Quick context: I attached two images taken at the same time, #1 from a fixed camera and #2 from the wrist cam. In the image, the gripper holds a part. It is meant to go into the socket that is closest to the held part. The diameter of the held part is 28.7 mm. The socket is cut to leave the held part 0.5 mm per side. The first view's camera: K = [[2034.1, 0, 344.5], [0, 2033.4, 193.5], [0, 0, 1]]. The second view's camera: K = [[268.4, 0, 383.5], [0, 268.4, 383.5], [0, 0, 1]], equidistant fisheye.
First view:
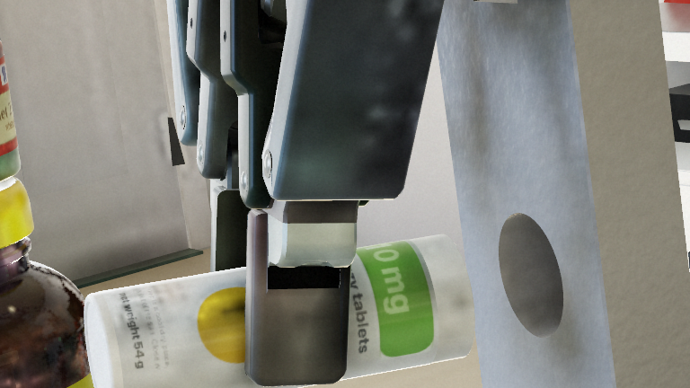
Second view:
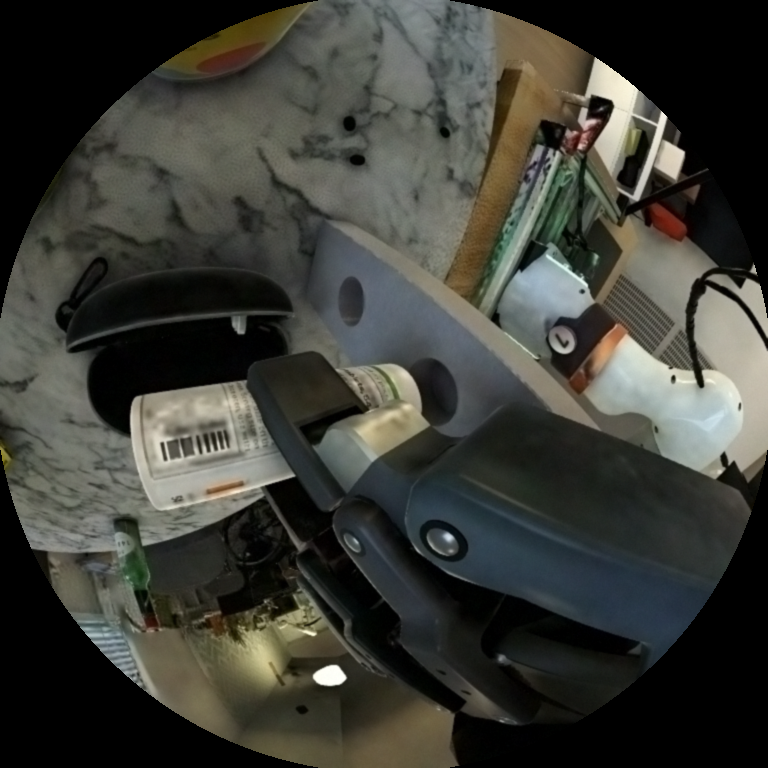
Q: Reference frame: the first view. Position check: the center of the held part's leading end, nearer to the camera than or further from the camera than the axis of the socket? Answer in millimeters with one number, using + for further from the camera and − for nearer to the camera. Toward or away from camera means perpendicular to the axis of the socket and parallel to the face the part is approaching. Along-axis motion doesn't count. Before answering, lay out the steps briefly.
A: The first view: leading end at x=452, y=295, socket at x=530, y=275
The second view: leading end at x=392, y=402, socket at x=429, y=392
Let g be the gap along the axis, d the offset away from the first view's camera, and s the offset downward in the first view
s ≈ 0.2 mm
In the first view it looks 18.3 mm out along the axis: 0.89 g + 0.45 d = 18.3
In the second view it looks 14.4 mm out along the axis: 0.72 g - 0.47 d + 0.52 s = 14.4
Solving: g = 20.3 mm, d = 0.6 mm
Final answer: 0.6
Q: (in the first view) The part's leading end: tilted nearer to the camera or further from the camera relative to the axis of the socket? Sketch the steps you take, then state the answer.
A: Leading end at x=452, y=295
50 mm back along its center line: x=240, y=333
If it were straight, that would be at x=249, y=346
The difference has a component of 7.6 px further from the camera
At about 1.47 px/mm, that's 7.6 / 1.47 = 5.2 mm
Its tail end leans asin(5.2 / 50) = 6° that way, so its leading end points nearer to the camera
Final answer: nearer
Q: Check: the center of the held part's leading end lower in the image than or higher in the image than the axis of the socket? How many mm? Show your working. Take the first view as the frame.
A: Leading end at x=452, y=295, socket at x=530, y=275
Gap along the axis ≈ 20.3 mm
Pushed straight in, it lands at x=529, y=276
Its miss has a component of 0.8 px toward the bottom of the picture
Scale that way ≈ 4.33 px/mm
Offset = 0.8 / 4.33 = 0.2 mm
Final answer: 0.2 mm lower
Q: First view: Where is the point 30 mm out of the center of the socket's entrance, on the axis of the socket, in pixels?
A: x=414, y=304
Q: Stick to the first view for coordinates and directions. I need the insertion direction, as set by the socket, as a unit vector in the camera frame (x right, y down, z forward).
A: [0.90, -0.20, 0.38]
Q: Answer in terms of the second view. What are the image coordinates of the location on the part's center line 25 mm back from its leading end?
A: x=335, y=415
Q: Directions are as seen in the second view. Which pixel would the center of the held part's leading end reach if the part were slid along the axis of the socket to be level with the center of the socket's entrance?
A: x=429, y=391
